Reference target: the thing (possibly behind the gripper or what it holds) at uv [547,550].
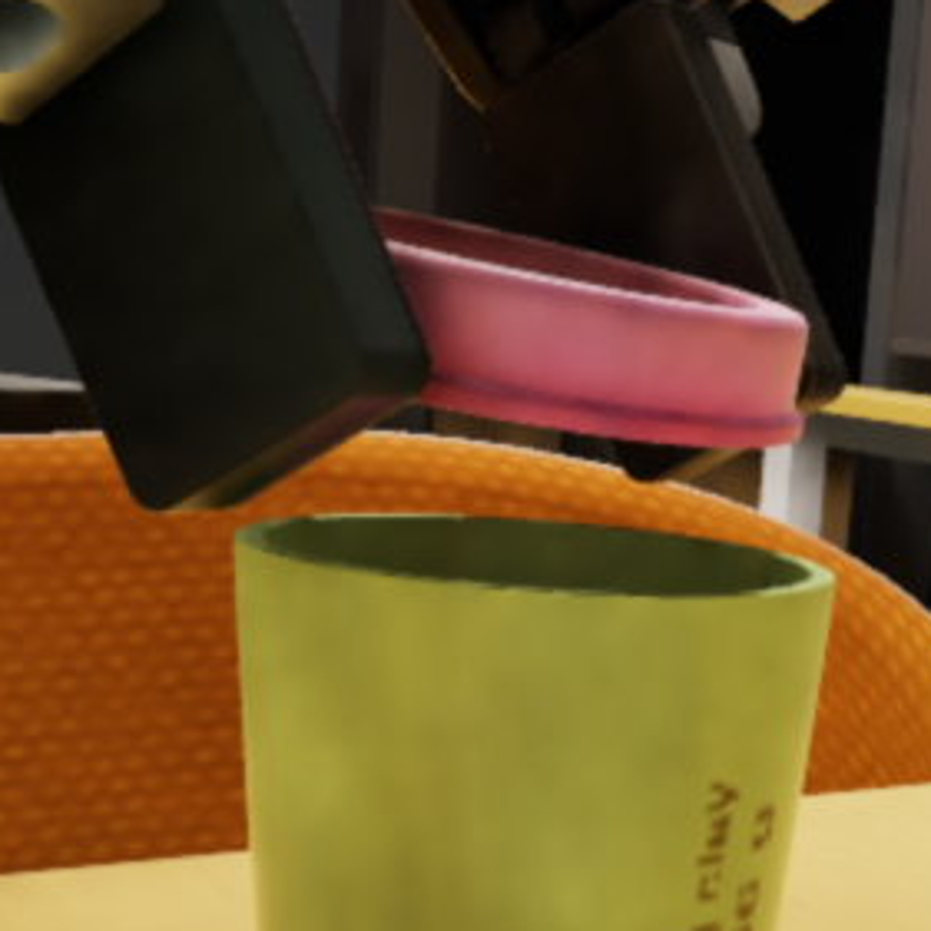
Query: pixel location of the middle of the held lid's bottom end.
(489, 371)
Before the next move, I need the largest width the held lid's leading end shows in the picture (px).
667 px
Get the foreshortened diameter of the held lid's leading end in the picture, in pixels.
79 px
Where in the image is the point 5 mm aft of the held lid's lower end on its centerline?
(499, 307)
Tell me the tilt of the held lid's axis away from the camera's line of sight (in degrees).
83°
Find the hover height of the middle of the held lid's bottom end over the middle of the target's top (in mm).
13.1 mm
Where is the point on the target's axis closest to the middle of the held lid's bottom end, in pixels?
(557, 380)
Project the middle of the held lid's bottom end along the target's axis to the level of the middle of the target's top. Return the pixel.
(480, 538)
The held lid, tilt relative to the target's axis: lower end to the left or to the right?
left
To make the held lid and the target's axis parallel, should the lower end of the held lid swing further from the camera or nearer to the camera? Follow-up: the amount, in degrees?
nearer, 5°
